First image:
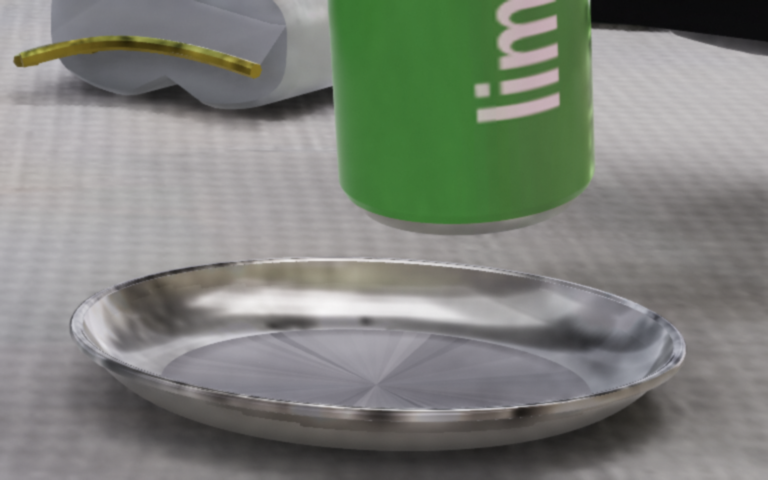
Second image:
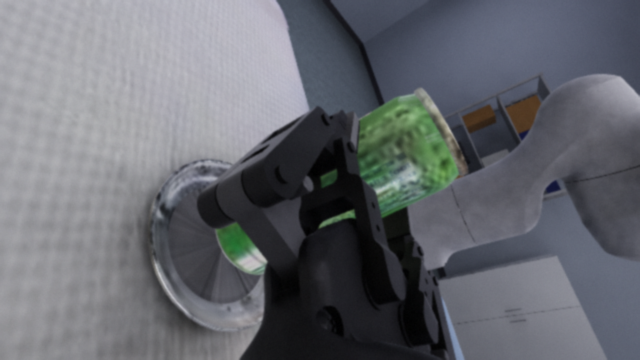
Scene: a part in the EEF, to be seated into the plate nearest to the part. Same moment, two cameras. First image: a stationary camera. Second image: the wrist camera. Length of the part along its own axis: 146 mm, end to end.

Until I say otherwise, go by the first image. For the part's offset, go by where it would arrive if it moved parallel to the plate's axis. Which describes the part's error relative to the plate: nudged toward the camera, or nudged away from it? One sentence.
It's nudged away from the camera.

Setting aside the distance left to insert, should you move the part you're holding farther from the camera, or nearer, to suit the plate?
Nearer

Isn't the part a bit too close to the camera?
No

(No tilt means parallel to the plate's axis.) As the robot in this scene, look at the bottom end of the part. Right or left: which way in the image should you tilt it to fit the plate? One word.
left

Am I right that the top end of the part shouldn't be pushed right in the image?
No

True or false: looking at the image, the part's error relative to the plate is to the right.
True

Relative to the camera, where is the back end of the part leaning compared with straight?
Toward the camera

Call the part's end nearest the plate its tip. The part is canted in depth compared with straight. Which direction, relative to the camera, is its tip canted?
Away from the camera
